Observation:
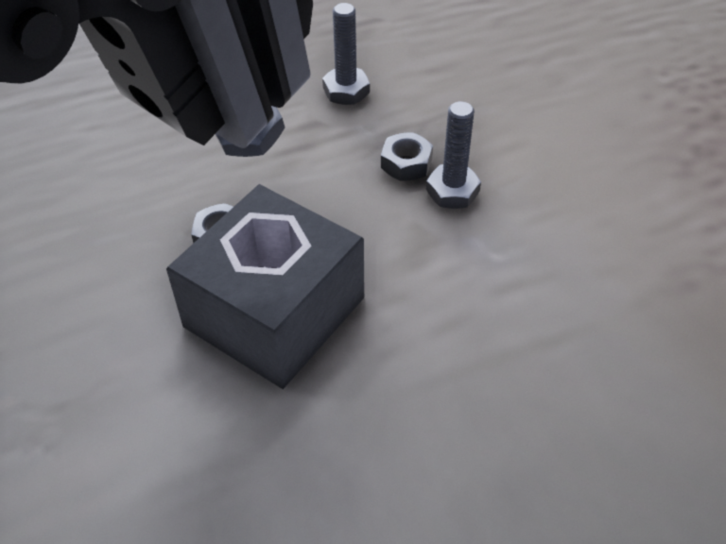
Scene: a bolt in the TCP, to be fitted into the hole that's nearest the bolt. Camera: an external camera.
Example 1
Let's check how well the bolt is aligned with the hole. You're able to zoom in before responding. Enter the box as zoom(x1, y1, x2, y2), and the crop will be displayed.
zoom(150, 70, 390, 310)
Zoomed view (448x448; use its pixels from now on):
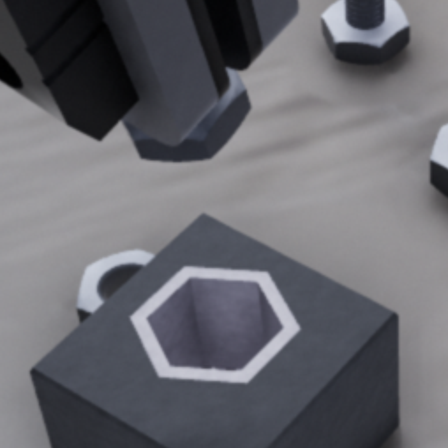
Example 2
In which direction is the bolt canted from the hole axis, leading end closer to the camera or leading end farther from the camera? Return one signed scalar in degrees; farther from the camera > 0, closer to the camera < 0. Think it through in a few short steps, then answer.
If it were straight, the bolt would be seen about 50° from end-on
It's seen about 37° from end-on
Its upper end leans 50 - 37 = 13° closer to the camera, so its leading end points farther from the camera
So: 13
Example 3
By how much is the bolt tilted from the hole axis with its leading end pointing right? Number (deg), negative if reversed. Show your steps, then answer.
Leading end at (184, 111)
10 mm back along its center line: (160, 47)
If it were straight, that would be at (172, 27)
The difference has a component of 13.9 px left
At about 11.07 px/mm, that's 13.9 / 11.07 = 1.3 mm
Its upper end leans asin(1.3 / 10) = 7° that way, so its leading end points right
So: 7
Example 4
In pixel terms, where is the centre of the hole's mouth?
(214, 323)
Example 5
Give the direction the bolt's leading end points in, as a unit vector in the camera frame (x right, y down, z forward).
[0.09, 0.42, 0.90]
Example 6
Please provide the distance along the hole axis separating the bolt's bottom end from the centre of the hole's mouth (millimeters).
30.2 mm
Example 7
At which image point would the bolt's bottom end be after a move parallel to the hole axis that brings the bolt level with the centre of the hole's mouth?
(214, 320)
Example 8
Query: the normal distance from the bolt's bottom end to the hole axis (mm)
0.4 mm
